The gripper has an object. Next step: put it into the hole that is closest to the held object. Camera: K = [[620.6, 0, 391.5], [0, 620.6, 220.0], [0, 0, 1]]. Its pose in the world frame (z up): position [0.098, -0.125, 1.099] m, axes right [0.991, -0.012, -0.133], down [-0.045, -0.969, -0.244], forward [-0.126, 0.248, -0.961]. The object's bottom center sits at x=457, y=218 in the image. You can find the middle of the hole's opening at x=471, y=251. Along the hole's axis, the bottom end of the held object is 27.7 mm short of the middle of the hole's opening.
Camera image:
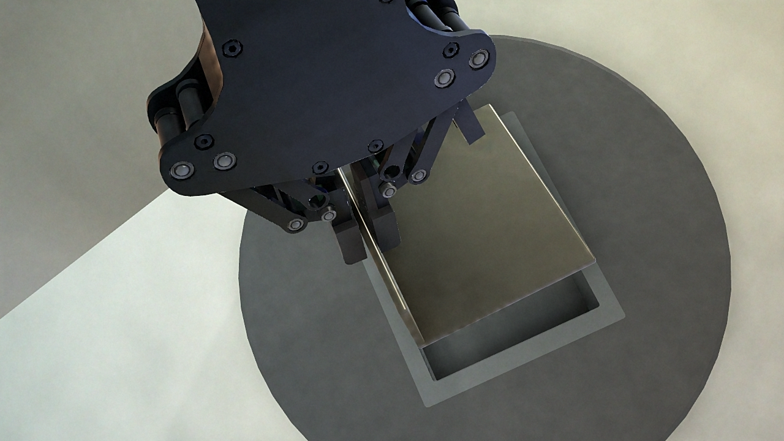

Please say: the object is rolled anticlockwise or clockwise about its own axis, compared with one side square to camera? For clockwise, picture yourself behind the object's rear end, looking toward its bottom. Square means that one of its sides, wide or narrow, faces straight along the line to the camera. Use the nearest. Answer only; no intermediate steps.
Anticlockwise
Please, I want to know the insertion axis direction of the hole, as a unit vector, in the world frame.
[0.00, 0.00, -1.00]
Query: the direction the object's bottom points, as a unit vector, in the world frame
[0.06, -0.21, -0.98]
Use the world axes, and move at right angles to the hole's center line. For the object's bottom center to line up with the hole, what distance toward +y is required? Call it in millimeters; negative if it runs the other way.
-7.9
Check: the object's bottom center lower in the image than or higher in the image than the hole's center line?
Higher
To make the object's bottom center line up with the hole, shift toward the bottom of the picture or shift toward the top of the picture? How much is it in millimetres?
Down, 7.9 mm
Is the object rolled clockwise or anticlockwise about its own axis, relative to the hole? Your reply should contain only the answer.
Anticlockwise
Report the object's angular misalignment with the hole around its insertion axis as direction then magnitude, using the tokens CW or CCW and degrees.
CCW 2
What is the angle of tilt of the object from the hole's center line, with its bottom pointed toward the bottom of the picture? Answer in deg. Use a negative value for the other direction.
+12
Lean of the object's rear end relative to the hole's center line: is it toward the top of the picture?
Yes
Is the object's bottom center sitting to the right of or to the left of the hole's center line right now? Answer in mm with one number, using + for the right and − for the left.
-4.7
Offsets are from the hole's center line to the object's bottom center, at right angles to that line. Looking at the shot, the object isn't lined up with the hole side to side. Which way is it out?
Left
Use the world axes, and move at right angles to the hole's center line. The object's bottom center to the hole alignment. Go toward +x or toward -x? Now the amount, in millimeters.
+x, 4.6 mm
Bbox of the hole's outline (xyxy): [354, 132, 600, 382]
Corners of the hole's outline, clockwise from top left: x=354, y=202, x=506, y=132, x=600, y=306, x=433, y=382
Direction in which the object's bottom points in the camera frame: [0.19, 0.44, 0.88]
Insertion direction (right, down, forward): [0.13, 0.24, 0.96]
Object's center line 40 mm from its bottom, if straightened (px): x=454, y=187
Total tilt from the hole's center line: 13 deg
